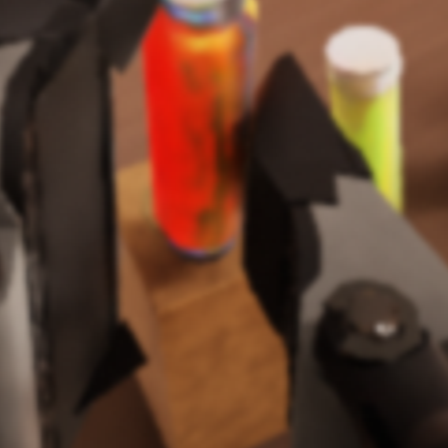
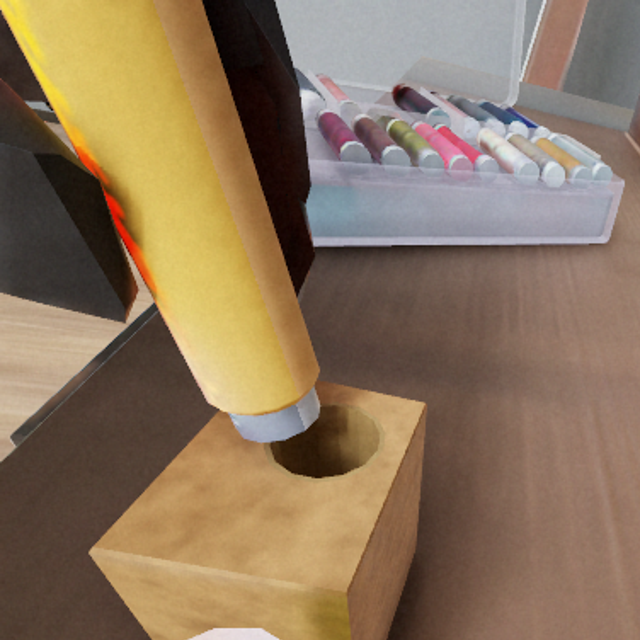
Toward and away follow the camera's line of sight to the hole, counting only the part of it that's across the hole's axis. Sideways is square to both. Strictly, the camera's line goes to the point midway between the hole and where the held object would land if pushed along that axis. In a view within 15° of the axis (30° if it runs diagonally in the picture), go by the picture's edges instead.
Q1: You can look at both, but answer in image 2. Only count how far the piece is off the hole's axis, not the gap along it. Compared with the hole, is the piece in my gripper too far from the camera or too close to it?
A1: It's too far from the camera.
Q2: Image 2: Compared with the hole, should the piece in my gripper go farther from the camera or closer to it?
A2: It should go closer to the camera.
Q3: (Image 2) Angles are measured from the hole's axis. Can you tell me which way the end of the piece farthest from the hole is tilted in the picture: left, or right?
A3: Left
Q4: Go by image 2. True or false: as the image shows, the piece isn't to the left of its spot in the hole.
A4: False
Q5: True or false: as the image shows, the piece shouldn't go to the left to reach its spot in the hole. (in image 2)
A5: True
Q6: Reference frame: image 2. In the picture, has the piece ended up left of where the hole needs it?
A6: Yes
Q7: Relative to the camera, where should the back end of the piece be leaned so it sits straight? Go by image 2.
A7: Toward the camera
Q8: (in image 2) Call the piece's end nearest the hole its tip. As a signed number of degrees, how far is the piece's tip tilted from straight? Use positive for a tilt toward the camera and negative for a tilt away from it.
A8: +6°
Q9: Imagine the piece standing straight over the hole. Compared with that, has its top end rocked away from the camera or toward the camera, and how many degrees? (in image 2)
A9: Away from the camera, 6 degrees.
